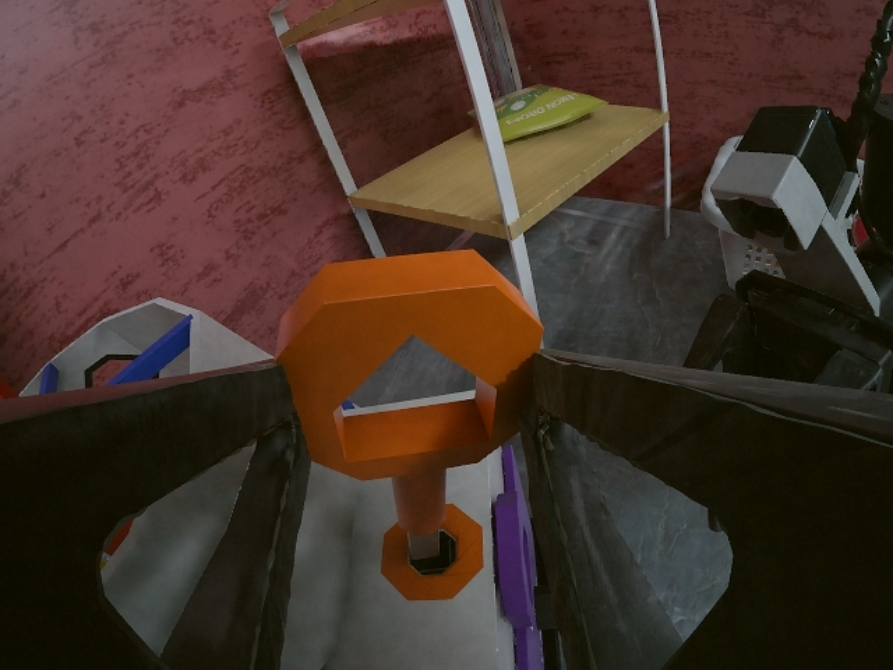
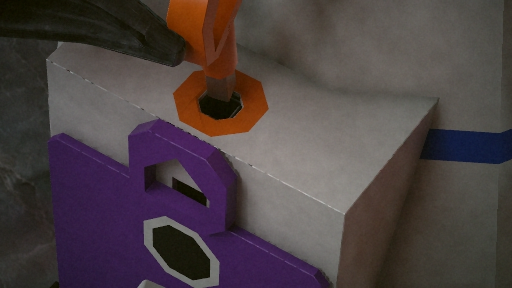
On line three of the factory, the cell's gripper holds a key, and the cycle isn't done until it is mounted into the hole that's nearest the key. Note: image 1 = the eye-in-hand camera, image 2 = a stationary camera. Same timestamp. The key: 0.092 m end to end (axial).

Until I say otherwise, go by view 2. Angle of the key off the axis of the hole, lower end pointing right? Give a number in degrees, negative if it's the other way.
4

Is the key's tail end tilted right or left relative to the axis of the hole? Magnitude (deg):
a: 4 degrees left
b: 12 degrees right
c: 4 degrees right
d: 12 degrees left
a

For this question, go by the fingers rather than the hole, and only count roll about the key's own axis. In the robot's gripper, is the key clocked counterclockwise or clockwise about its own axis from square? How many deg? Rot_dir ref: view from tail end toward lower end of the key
Counterclockwise, 9 degrees

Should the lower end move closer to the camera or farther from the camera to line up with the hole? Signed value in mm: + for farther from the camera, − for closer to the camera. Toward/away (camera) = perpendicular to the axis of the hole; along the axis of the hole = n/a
-1.5

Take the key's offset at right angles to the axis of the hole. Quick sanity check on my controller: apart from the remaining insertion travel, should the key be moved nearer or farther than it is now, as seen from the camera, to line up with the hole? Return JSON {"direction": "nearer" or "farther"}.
{"direction": "nearer"}

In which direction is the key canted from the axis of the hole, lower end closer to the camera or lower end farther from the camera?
Farther

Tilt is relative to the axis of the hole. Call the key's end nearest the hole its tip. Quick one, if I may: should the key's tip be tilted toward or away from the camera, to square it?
Toward

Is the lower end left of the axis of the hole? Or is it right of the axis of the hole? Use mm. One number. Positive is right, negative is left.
0.5
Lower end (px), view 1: (423, 549)
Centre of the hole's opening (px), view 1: (431, 551)
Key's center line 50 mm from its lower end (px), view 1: (415, 450)
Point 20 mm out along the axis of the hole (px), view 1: (409, 526)
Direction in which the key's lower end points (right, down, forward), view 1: [-0.01, 0.80, 0.60]
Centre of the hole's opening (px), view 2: (220, 101)
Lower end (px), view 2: (222, 93)
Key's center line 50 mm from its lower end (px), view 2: (214, 22)
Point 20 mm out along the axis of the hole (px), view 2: (222, 61)
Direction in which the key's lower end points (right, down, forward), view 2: [0.04, 0.44, 0.90]
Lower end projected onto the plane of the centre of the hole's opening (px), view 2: (222, 98)
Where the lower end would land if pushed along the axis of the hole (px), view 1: (426, 552)

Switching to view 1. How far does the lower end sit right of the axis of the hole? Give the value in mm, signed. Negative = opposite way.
-1.6

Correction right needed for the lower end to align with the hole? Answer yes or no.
Yes
